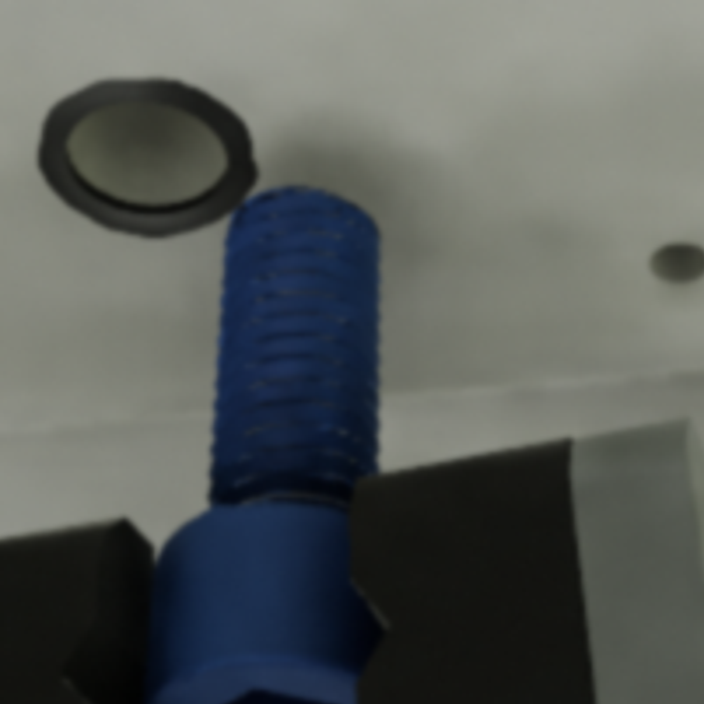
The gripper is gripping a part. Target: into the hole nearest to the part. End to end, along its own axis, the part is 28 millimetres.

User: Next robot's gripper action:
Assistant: Tilt the part's rear end 4° toward the viewer, pivoting on its leading end. Move the part 0.88 cm to the left and 0.28 cm away from the viewer. Then guide it straight in.
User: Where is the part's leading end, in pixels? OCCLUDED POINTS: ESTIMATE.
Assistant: (302, 230)
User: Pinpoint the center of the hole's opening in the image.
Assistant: (146, 159)
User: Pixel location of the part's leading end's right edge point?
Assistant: (380, 236)
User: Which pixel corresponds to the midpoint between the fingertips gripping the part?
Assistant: (284, 525)
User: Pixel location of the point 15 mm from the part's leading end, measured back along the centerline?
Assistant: (294, 476)
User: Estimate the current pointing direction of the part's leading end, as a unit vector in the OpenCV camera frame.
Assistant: [0.10, -0.70, 0.70]
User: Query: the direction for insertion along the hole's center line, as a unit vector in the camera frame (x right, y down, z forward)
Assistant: [0.11, -0.66, 0.75]
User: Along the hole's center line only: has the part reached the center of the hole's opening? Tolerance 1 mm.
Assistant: no
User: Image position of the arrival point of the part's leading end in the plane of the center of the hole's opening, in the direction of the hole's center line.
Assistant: (307, 139)
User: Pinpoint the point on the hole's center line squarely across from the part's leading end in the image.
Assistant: (134, 249)
